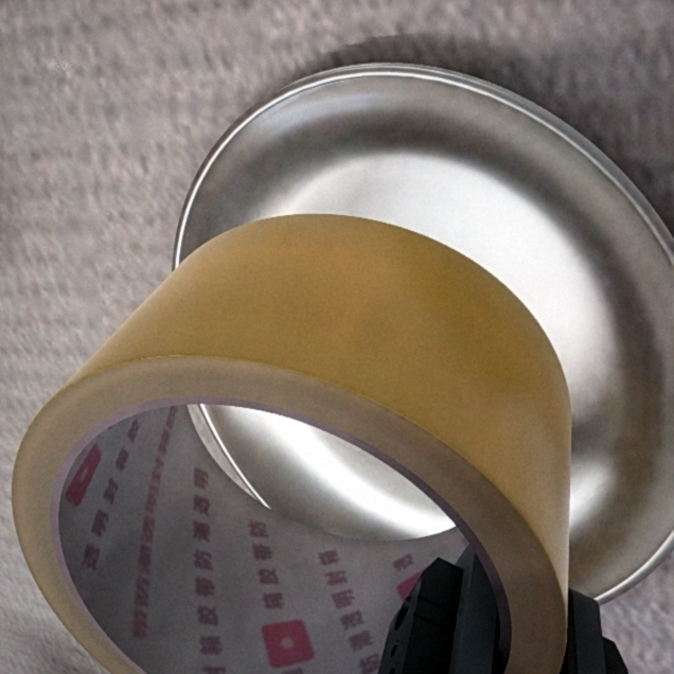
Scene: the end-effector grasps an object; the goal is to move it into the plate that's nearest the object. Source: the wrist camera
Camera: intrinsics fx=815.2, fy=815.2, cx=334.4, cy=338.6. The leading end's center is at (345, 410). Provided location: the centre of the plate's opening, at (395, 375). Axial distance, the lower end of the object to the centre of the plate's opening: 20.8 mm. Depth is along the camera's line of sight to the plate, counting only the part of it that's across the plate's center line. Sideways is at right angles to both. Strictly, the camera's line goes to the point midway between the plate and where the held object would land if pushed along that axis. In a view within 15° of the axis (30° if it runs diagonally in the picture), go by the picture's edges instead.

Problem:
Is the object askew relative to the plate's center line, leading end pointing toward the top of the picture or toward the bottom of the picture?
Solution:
up

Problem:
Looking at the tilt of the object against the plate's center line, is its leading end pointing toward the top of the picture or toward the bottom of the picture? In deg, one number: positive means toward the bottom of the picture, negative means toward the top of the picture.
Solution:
-16

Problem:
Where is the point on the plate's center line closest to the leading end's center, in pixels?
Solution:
(349, 415)

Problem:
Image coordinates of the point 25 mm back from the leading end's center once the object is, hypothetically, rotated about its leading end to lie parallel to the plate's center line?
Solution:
(277, 468)

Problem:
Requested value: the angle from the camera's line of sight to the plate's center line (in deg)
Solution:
39

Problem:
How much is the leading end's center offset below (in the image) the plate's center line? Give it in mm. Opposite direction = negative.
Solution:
-1.5

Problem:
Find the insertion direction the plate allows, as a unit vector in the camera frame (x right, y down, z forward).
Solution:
[0.53, -0.38, 0.76]

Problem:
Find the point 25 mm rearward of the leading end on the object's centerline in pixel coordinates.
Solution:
(313, 486)

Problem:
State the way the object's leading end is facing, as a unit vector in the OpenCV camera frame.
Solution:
[0.25, -0.50, 0.83]

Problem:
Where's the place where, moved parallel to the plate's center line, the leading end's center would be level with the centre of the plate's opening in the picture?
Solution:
(392, 370)

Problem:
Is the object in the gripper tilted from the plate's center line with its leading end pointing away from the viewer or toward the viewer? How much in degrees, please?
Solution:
8 degrees away

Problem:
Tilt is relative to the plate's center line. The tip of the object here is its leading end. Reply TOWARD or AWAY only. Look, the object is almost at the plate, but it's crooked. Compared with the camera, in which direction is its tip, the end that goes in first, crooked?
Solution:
AWAY
